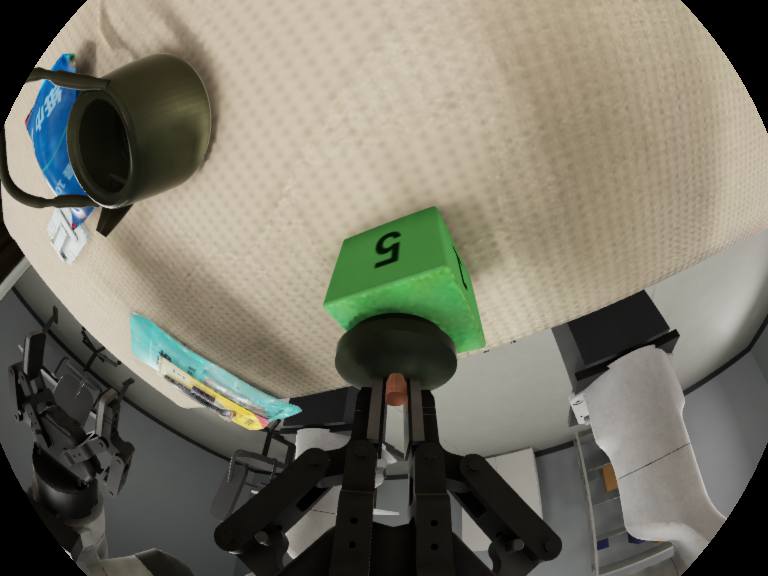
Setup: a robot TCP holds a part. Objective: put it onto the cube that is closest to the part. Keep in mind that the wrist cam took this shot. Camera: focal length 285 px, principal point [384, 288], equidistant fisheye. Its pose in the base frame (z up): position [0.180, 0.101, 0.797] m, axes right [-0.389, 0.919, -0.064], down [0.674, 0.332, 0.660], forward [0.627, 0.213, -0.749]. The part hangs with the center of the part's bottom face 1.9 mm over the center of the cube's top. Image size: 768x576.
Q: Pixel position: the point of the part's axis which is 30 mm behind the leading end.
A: [395, 394]

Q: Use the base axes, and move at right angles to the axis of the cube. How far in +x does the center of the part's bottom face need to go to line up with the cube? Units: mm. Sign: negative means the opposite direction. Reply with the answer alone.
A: -14.8

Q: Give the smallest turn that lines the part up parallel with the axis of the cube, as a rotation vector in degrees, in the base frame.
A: [1, 0, 0]

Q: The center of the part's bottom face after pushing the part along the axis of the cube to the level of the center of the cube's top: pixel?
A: [396, 344]

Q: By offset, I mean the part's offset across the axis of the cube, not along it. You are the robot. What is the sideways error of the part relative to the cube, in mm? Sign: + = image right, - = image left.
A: -7.3 mm

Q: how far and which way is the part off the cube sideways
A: 7.3 mm left

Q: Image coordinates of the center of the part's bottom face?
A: [396, 346]

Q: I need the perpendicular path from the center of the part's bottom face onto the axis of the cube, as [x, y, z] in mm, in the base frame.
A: [-14.8, 1.1, 0.0]

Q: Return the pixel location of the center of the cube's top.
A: [410, 330]

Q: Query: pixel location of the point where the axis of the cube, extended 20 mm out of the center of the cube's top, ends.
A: [409, 360]

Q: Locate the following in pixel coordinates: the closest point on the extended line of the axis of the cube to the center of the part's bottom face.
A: [410, 332]

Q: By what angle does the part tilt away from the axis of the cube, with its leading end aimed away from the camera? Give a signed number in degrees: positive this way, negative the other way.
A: -0.1

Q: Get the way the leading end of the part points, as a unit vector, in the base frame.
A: [0.00, -0.01, -1.00]

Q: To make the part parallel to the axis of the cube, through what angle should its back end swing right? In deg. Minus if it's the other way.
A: -0.9

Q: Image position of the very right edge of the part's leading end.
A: [445, 347]

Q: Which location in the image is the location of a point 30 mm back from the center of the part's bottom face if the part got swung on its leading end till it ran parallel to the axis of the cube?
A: [394, 394]

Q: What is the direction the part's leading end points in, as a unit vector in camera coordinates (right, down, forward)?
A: [0.05, -0.66, 0.75]

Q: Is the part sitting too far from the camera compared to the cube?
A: Yes

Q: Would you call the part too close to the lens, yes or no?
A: No
